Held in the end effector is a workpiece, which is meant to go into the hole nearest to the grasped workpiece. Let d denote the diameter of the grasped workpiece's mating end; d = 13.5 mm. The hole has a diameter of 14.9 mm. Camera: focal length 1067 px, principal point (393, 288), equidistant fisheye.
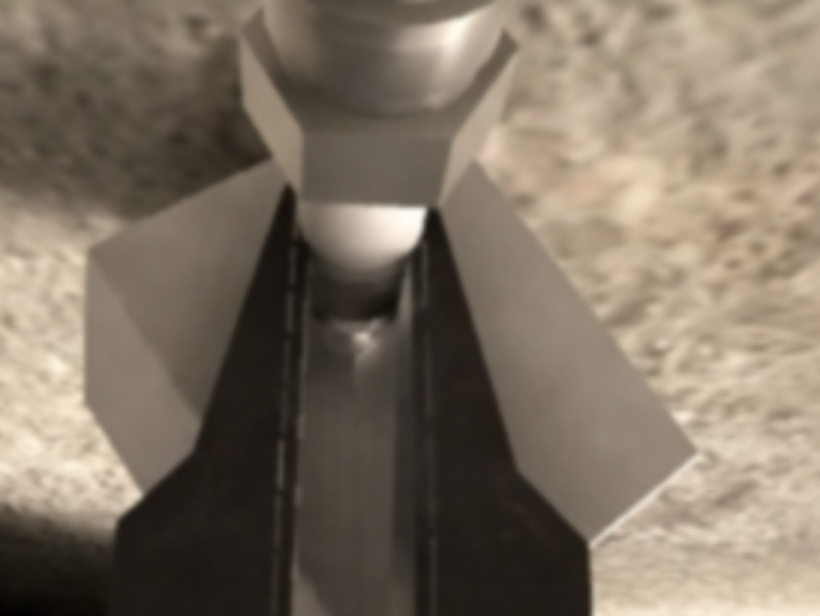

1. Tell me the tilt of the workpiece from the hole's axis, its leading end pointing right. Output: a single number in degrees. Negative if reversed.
10.7
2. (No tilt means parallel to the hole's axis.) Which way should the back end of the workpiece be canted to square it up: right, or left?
It should be canted right.
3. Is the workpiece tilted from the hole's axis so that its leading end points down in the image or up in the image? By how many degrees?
1.4° down
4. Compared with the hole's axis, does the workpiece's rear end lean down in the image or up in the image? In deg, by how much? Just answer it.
1.4° up
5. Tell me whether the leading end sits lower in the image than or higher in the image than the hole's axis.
Higher
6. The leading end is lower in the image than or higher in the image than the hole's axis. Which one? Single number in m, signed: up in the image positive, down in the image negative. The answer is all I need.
0.0035
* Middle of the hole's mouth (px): (423, 381)
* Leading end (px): (348, 329)
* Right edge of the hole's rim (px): (491, 387)
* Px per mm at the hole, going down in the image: 9.0
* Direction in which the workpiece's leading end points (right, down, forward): [-0.08, 0.47, 0.88]
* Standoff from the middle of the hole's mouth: 0.0029 m
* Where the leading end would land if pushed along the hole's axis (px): (342, 341)
